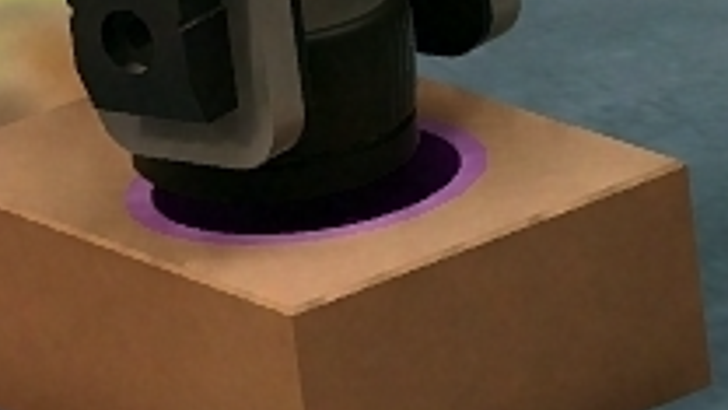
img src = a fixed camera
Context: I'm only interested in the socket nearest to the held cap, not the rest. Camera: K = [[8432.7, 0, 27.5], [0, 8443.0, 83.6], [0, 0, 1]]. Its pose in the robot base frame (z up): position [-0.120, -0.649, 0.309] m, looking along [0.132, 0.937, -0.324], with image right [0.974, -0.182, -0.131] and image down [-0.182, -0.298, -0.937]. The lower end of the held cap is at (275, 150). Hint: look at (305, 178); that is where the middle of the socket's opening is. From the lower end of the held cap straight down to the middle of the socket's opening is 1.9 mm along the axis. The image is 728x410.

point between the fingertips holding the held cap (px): (307, 27)
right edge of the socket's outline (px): (461, 157)
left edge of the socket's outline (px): (151, 198)
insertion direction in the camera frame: [0.13, 0.94, 0.32]
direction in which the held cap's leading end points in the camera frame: [0.09, 0.93, 0.36]
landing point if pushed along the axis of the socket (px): (277, 168)

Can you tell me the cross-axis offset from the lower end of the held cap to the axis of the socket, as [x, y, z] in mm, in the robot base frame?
[2.0, -4.2, 0.0]

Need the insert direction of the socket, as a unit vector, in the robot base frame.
[0.00, 0.00, -1.00]

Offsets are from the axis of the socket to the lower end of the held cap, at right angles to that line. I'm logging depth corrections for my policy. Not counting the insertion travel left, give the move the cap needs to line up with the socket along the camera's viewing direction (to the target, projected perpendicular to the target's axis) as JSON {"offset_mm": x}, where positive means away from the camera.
{"offset_mm": -3.8}

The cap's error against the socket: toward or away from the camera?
Away

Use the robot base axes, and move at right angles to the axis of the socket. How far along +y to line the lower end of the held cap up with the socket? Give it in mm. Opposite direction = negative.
-4.2

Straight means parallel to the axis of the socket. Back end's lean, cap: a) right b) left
a

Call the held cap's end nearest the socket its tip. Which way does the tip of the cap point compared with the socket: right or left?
Left

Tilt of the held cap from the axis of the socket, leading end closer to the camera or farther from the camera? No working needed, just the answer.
farther
